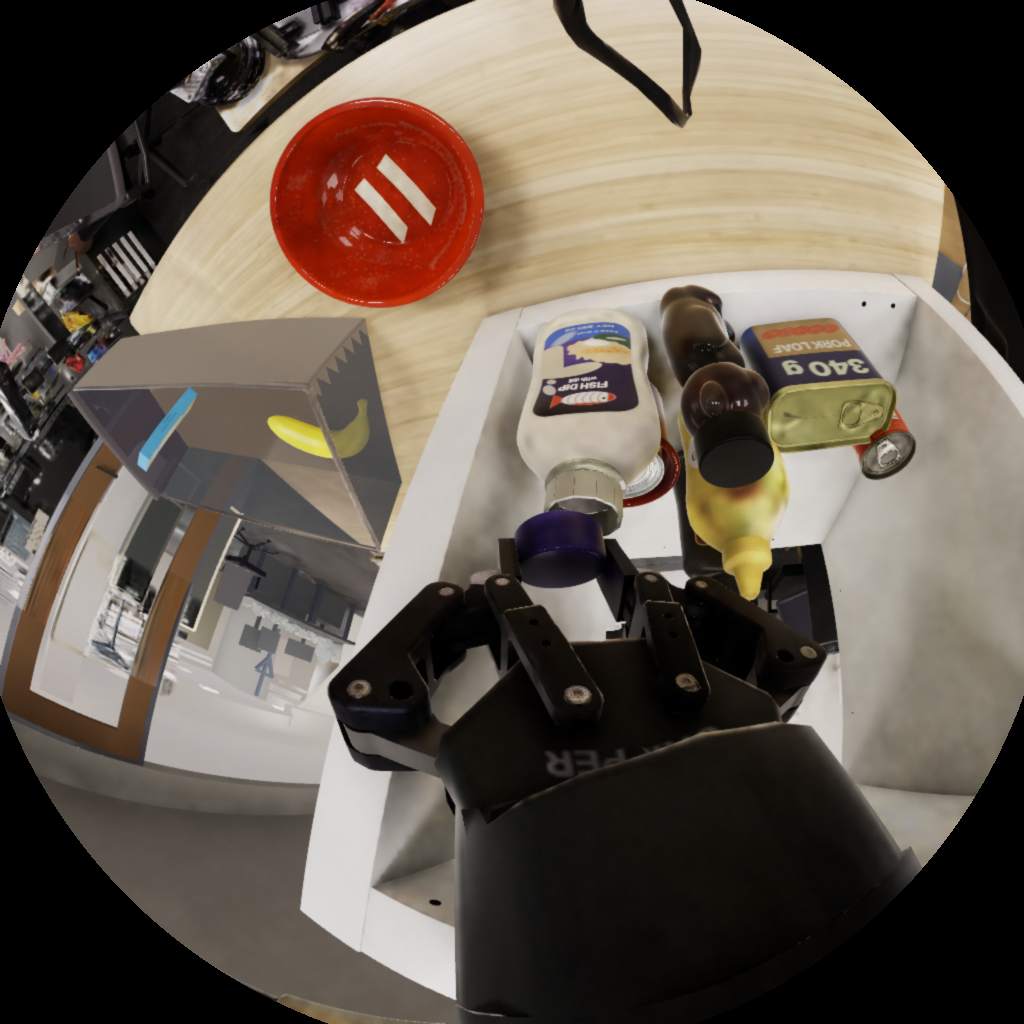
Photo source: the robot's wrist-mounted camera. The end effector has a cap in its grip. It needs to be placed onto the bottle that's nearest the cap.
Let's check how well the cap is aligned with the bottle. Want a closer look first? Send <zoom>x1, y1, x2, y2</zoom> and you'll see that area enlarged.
<zoom>440, 410, 670, 640</zoom>
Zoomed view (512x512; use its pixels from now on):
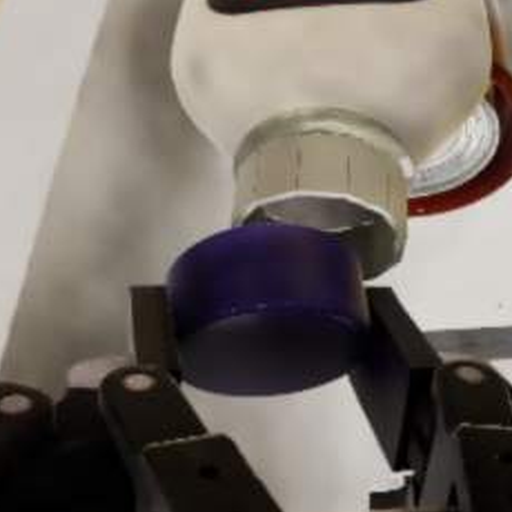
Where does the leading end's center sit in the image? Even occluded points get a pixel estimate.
[261, 279]
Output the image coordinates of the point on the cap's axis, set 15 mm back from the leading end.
[268, 346]
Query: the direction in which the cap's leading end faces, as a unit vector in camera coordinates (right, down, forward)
[-0.03, -0.83, 0.56]
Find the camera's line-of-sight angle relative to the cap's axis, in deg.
59.8 degrees
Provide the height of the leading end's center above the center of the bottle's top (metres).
0.0072 m
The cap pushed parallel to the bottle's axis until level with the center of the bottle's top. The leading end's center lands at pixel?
[264, 249]
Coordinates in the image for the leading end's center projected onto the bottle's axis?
[315, 274]
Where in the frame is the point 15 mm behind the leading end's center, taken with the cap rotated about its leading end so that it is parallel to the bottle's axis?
[253, 346]
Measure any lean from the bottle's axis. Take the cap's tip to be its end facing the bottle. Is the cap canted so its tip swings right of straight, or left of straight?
Left
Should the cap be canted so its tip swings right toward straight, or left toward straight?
Right
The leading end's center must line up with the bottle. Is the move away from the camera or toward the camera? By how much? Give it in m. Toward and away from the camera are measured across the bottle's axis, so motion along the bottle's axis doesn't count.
Toward, 0.0043 m
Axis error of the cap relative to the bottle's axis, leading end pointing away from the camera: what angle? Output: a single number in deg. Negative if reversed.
1.4
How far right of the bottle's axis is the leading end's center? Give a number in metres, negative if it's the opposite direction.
-0.0107
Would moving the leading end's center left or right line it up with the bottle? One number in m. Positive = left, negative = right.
-0.0107
